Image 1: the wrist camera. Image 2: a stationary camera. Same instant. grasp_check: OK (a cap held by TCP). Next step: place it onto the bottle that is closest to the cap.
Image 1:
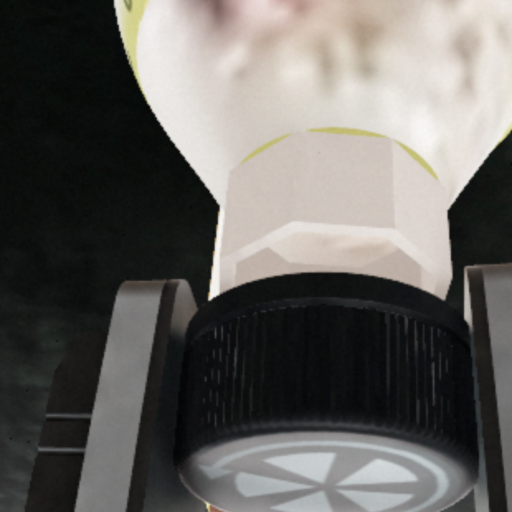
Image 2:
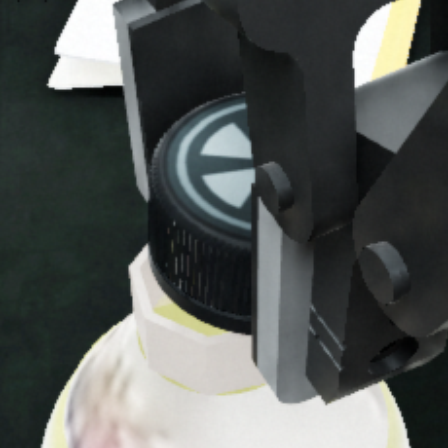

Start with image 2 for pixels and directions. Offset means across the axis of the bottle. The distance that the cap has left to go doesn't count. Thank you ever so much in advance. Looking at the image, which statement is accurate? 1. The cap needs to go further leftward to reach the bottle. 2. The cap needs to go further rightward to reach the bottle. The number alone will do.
1

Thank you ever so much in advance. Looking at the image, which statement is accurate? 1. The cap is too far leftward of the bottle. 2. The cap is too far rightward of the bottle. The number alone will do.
2

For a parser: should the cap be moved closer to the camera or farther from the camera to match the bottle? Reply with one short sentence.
It should be moved closer to the camera.

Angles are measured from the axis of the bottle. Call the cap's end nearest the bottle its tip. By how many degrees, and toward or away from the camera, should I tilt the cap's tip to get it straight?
2 degrees, away from the camera.

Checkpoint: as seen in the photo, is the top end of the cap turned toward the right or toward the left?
right

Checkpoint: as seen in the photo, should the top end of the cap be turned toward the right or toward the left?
left

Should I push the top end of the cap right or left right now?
Left
